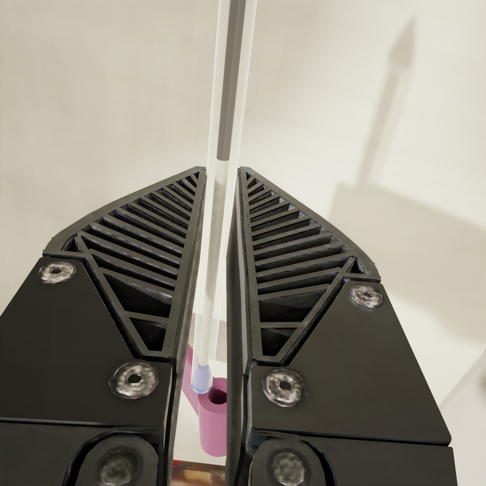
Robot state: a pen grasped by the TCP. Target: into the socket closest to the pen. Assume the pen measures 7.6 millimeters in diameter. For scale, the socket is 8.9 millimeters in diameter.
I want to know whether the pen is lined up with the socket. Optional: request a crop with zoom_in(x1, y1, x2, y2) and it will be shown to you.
zoom_in(140, 316, 310, 486)
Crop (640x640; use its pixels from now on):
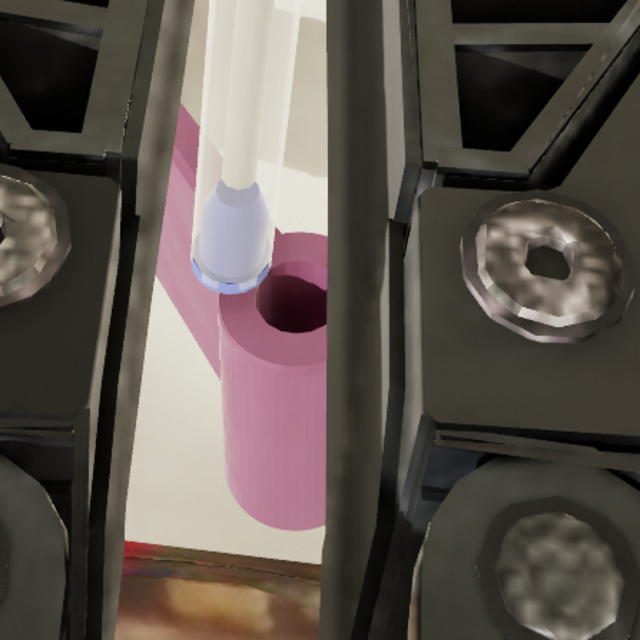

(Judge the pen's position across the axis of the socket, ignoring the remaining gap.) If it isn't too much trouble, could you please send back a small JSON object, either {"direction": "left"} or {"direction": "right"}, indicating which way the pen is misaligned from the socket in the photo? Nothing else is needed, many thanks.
{"direction": "left"}

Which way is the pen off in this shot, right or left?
It's off to the left.

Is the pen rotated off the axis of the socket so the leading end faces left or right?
Left

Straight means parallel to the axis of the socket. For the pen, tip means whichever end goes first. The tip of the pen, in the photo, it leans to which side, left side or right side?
left

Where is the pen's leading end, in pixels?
x=230, y=266

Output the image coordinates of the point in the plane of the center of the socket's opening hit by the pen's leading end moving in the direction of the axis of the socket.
x=233, y=355

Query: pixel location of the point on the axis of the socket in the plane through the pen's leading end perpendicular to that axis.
x=298, y=208

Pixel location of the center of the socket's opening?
x=298, y=296

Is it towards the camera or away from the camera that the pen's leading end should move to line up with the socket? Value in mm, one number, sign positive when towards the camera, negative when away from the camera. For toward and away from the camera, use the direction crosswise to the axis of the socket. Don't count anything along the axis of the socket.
-7

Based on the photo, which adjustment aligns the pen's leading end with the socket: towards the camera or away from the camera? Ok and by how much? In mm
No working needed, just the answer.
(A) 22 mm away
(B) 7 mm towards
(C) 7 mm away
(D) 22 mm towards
C

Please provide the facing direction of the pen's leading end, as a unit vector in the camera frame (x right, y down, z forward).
[-0.12, 0.83, 0.55]
